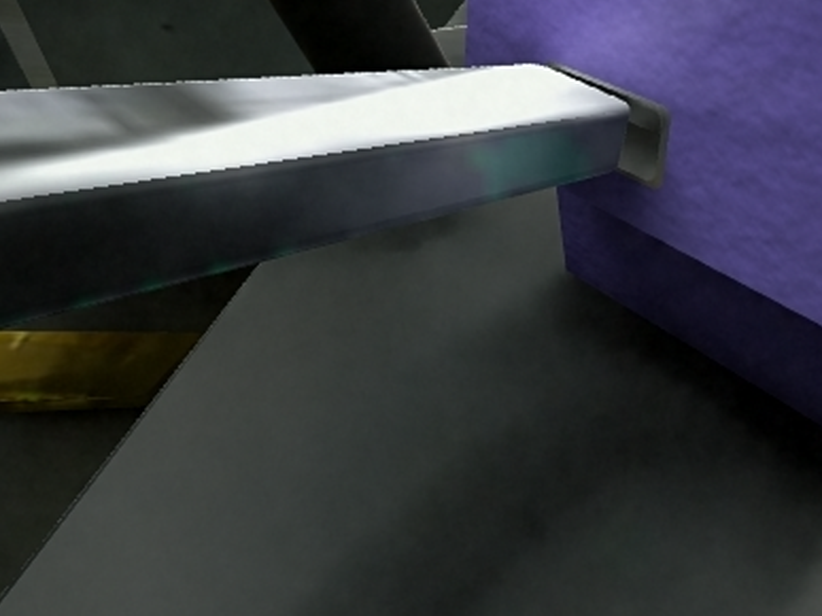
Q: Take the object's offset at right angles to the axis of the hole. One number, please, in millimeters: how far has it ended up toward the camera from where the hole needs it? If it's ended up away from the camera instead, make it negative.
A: -1.7 mm
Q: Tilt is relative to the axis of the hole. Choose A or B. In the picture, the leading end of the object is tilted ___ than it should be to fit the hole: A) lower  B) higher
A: A
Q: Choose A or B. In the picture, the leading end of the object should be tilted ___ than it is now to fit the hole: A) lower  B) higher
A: B
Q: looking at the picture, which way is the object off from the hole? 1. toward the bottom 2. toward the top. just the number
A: 2
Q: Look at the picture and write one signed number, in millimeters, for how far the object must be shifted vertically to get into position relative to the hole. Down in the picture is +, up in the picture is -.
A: +1.7 mm
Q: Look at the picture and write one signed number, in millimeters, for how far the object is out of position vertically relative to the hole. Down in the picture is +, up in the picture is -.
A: -1.7 mm
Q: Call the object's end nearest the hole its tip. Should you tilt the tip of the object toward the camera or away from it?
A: toward
